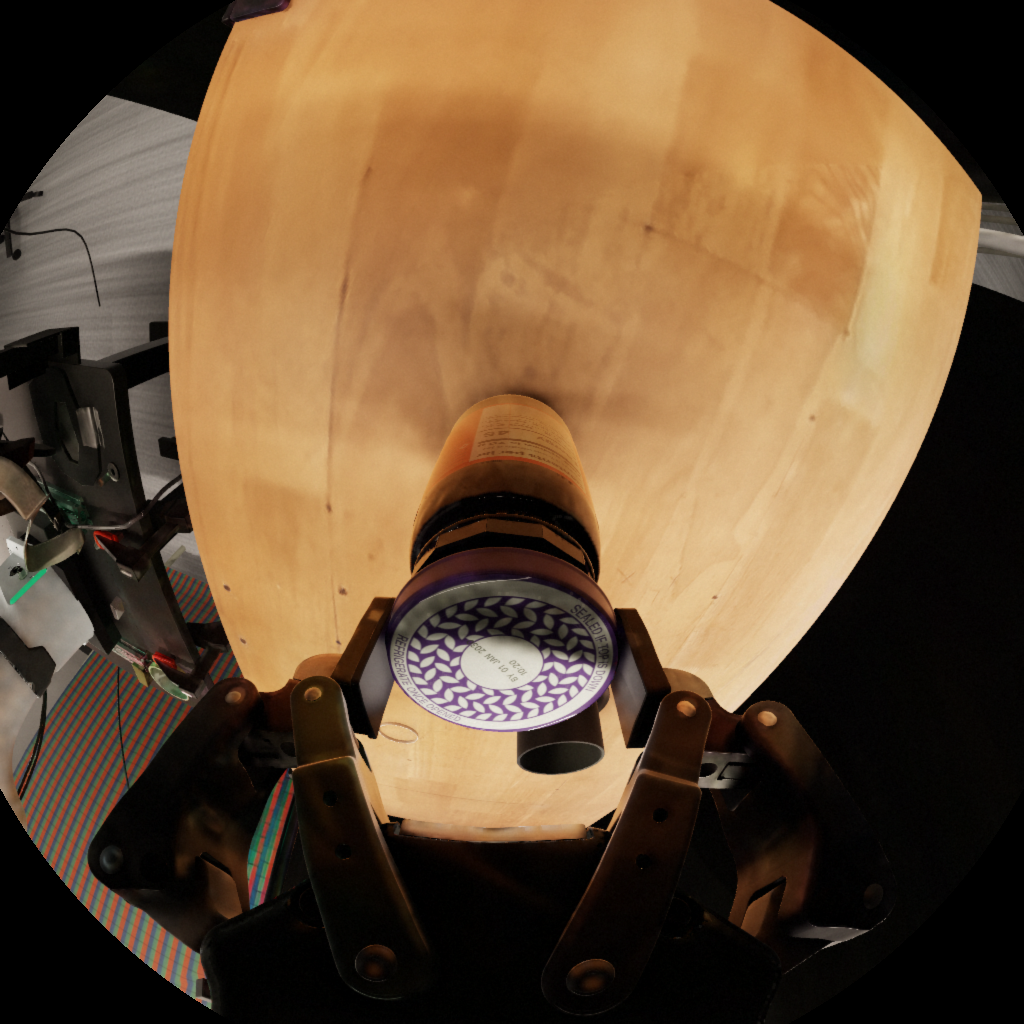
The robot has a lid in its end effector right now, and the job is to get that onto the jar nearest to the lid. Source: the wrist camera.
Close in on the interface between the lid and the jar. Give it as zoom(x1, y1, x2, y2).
zoom(340, 450, 650, 760)
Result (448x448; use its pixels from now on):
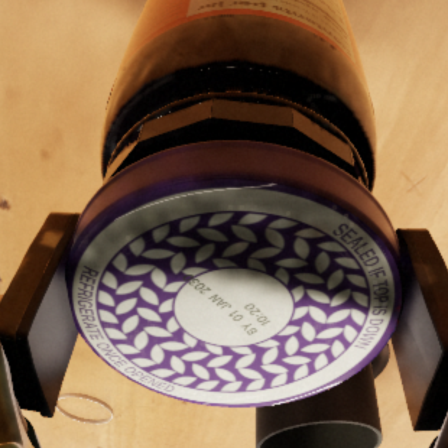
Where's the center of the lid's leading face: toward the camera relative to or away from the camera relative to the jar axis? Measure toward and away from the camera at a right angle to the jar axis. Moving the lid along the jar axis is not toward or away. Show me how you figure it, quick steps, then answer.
Leading end at [234, 280], jar at [234, 231]
Gap along the axis ≈ 13.2 mm
Pushed straight on, it lands at [237, 234]
Its miss has a component of 2.7 px away from the camera
Scale that way ≈ 3.19 px/mm
Offset = 2.7 / 3.19 = 0.8 mm
Final answer: away
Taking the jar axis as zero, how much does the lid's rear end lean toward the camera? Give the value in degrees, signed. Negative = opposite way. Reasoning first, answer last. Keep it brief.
If it were straight, the lid would be seen about 50° from end-on
It's seen about 44° from end-on
Its rear end leans 50 - 44 = 6° toward the camera, so its leading end points away from the camera
Final answer: 6
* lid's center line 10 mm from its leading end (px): [233, 316]
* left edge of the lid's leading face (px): [73, 267]
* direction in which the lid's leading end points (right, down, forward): [0.01, -0.43, 0.90]
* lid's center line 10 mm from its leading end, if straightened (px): [232, 319]
